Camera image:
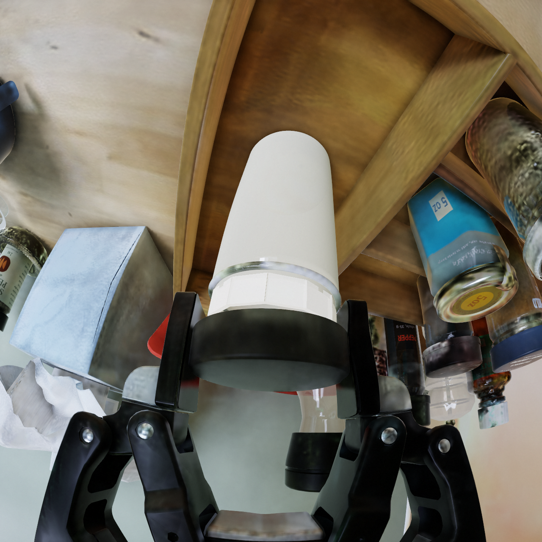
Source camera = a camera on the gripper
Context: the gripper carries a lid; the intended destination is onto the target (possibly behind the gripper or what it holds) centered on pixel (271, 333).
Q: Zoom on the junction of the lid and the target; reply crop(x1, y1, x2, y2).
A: crop(170, 210, 390, 430)
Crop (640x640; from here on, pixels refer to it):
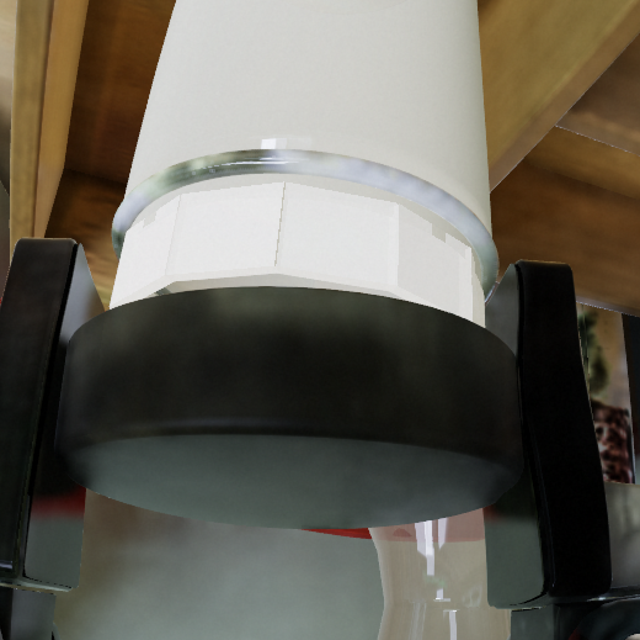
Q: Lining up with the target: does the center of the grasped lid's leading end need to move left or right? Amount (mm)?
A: 0.1 mm right
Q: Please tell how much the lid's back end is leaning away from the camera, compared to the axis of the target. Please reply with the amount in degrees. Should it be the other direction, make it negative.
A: 1
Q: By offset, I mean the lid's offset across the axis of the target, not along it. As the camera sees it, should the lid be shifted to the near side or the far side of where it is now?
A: the far side
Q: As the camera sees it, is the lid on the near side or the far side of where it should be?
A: the near side
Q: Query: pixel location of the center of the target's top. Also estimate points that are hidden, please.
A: (294, 358)
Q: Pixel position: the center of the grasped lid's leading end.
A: (291, 381)
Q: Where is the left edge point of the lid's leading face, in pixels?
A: (72, 367)
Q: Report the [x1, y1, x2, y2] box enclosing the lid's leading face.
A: [67, 281, 516, 439]
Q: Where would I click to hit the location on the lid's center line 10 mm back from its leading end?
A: (289, 466)
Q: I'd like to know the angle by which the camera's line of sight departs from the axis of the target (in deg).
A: 68
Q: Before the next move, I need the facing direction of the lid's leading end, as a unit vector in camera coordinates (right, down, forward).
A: [0.03, -0.82, 0.57]
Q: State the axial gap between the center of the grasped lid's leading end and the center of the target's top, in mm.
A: 3.5
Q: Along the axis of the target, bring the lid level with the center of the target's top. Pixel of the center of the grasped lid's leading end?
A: (294, 352)
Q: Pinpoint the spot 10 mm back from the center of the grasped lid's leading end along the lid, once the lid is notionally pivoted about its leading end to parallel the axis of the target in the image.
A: (283, 465)
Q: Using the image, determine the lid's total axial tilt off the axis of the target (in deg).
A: 4
